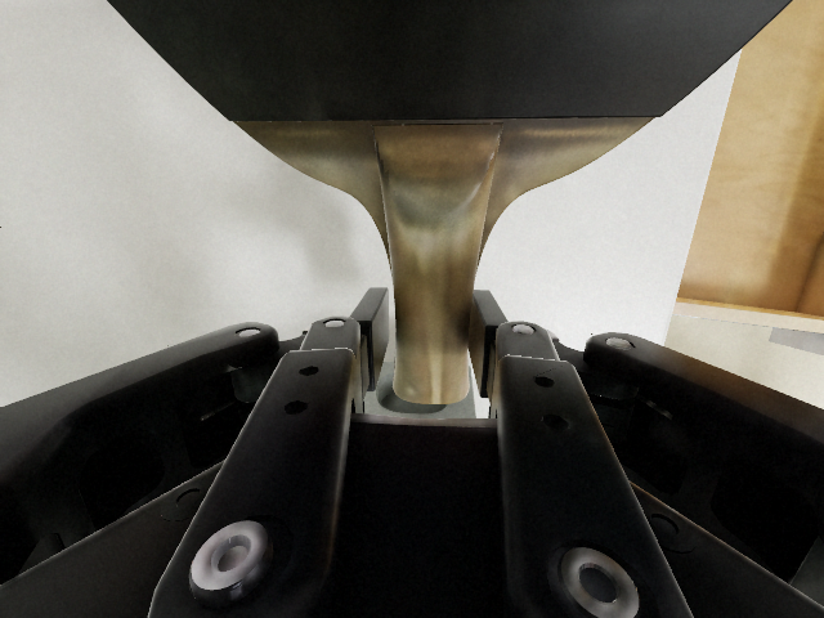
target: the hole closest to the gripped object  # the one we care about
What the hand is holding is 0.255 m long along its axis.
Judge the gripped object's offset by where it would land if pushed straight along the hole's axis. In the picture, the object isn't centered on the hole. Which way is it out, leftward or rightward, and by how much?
Rightward, 8.1 mm
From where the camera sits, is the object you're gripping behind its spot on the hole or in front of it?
In front
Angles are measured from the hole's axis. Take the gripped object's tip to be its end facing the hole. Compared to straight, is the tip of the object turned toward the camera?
No
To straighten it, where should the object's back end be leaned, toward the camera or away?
It should be leaned away from the camera.
